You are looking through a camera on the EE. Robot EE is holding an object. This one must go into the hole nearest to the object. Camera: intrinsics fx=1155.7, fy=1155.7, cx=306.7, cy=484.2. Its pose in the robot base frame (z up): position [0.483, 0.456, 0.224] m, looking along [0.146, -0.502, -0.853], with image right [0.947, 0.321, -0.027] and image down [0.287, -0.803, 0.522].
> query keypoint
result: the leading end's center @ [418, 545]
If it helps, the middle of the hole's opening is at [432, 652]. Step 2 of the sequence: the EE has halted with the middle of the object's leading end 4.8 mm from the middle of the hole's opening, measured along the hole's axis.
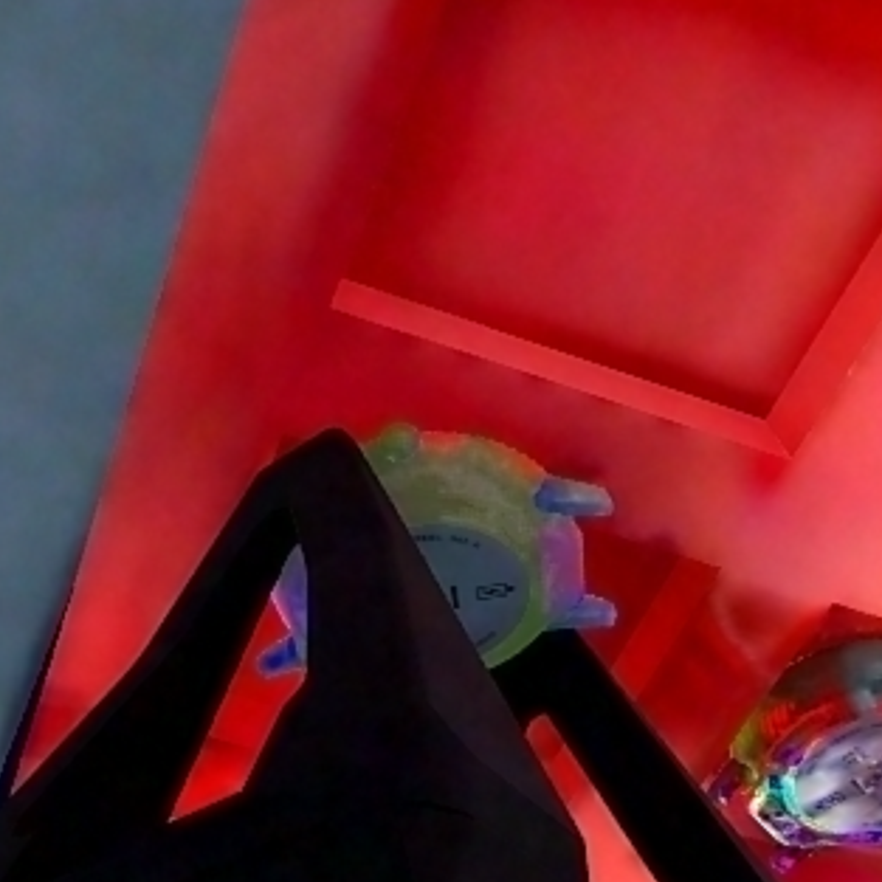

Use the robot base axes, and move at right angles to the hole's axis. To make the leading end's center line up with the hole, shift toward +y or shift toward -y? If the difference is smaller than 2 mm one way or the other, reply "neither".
-y
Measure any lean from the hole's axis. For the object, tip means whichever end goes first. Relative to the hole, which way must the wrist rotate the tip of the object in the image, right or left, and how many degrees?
Right, 2.1 degrees
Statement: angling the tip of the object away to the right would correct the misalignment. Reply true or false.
true
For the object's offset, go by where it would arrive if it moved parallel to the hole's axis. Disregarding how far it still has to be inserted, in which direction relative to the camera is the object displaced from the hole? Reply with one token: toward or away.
toward
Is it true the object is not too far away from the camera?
Yes
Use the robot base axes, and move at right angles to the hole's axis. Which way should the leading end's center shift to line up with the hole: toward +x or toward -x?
+x
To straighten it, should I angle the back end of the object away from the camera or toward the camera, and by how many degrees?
Toward the camera, 8.4 degrees
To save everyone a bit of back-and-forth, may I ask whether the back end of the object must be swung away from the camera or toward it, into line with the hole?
Toward
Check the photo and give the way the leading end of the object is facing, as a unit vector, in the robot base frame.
[-0.10, 0.11, -0.99]
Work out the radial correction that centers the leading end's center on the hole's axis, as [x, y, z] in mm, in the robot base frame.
[10.8, -20.9, 0.0]
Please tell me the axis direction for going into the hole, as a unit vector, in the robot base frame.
[0.00, 0.00, -1.00]
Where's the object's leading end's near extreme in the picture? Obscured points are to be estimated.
[407, 424]
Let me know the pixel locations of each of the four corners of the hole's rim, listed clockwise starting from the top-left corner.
[282, 430], [723, 567], [551, 830], [170, 728]
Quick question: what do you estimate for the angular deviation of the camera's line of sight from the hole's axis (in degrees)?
39.9°
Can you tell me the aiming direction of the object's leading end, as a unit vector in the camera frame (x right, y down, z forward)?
[-0.03, -0.64, 0.77]
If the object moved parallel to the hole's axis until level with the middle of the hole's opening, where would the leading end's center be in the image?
[416, 526]
